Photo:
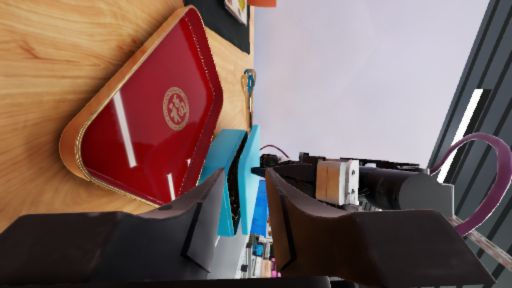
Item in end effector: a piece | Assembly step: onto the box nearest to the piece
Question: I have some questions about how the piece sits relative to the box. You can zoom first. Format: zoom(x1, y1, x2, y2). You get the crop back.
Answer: zoom(150, 70, 350, 270)
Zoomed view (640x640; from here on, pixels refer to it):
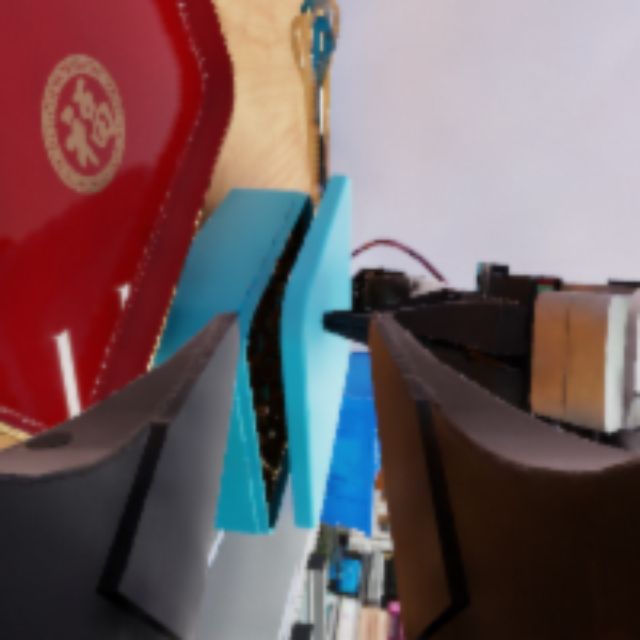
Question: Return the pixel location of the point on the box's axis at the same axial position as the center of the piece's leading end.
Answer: [317, 352]
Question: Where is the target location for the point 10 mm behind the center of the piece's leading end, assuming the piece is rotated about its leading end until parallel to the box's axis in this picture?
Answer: [331, 336]
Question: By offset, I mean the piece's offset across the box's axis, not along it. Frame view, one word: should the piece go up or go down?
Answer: down
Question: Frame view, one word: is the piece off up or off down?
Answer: up
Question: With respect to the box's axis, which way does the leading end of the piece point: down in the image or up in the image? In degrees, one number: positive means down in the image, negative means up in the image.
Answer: 0.4
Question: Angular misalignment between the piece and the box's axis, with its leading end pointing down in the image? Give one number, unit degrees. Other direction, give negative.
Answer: 0.4
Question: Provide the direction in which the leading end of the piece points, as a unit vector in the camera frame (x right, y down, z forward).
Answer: [-0.99, -0.06, 0.13]
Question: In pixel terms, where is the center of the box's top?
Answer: [293, 350]
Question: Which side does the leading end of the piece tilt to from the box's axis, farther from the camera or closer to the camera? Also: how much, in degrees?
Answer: closer, 0.3 degrees
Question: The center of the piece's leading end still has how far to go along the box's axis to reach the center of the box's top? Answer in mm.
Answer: 18.2 mm
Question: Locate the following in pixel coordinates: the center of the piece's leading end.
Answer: [317, 335]
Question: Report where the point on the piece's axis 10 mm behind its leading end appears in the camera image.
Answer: [331, 336]
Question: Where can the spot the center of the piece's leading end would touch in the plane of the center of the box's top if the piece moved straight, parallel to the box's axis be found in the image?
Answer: [292, 333]
